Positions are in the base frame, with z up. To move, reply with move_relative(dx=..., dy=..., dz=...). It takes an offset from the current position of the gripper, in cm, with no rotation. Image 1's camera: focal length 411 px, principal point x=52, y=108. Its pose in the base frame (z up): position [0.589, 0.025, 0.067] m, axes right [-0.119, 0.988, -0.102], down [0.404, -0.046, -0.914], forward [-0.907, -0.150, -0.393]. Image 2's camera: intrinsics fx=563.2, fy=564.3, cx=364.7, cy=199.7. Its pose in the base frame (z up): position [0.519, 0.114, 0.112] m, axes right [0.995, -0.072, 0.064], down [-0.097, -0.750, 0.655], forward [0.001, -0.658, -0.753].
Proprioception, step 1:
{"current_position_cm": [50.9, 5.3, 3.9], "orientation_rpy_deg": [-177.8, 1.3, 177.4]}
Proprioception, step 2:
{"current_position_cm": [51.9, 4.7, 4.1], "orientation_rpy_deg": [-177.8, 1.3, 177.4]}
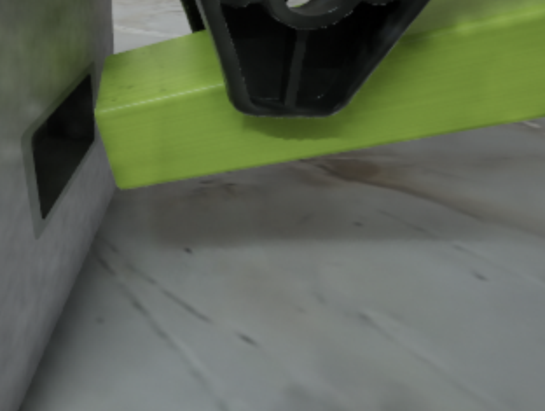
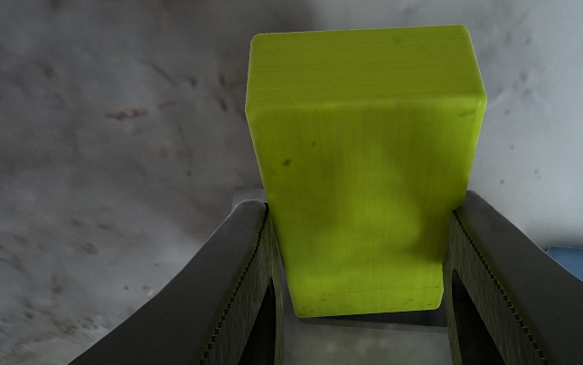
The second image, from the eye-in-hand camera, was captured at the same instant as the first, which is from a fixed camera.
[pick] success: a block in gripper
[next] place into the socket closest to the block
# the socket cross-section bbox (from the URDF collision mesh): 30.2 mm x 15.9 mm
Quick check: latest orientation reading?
[-177.8, 1.3, 177.4]
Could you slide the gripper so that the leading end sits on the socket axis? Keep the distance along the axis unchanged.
move_relative(dx=0.5, dy=-0.1, dz=-0.3)
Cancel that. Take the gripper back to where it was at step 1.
move_relative(dx=-1.0, dy=0.6, dz=-0.2)
